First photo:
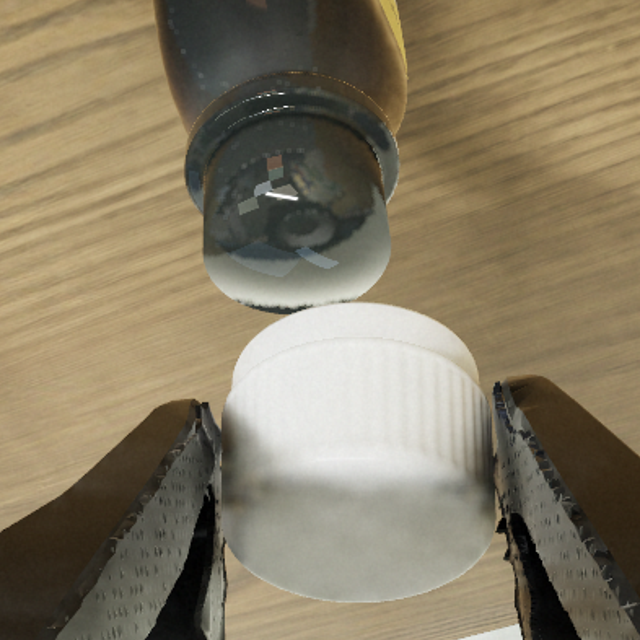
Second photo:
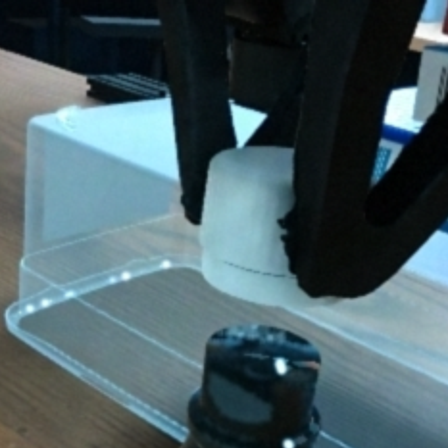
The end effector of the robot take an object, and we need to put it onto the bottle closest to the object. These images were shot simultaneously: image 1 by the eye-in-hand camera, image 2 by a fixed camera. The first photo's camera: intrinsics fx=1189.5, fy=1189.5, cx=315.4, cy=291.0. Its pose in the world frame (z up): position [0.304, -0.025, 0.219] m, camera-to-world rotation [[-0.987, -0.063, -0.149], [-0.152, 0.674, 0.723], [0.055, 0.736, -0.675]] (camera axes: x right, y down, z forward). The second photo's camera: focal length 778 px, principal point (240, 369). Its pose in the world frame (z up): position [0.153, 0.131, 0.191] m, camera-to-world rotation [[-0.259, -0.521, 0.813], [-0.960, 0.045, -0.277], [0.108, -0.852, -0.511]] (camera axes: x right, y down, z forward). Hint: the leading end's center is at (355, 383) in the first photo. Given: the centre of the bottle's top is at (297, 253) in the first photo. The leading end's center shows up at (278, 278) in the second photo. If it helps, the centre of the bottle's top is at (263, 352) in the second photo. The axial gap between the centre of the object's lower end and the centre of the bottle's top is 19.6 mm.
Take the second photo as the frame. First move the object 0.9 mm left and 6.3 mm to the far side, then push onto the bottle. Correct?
Not yet. Tilt the object's rear end 4° to the near side, pivoting on its leading end. Then make that move, and guide it straight on.

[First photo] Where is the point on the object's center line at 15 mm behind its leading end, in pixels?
(357, 489)

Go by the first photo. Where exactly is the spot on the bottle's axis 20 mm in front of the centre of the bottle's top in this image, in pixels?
(304, 376)

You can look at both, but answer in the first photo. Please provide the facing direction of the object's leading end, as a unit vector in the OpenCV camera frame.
[0.01, -0.72, 0.69]

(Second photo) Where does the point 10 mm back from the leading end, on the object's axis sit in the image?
(285, 226)

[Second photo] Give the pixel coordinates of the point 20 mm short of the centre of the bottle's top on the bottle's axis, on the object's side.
(276, 262)

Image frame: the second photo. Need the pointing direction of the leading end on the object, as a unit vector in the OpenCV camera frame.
[-0.10, 0.89, 0.45]

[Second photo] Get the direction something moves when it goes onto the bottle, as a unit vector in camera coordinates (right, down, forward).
[-0.11, 0.85, 0.51]

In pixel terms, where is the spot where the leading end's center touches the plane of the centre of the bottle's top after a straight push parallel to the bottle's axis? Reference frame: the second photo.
(265, 368)

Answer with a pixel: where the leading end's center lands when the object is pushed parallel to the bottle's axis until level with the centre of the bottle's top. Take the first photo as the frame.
(343, 263)

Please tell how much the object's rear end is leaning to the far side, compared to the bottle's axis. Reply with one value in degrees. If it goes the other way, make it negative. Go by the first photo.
-1

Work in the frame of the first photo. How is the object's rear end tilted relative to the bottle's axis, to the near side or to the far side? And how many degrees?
1° to the near side
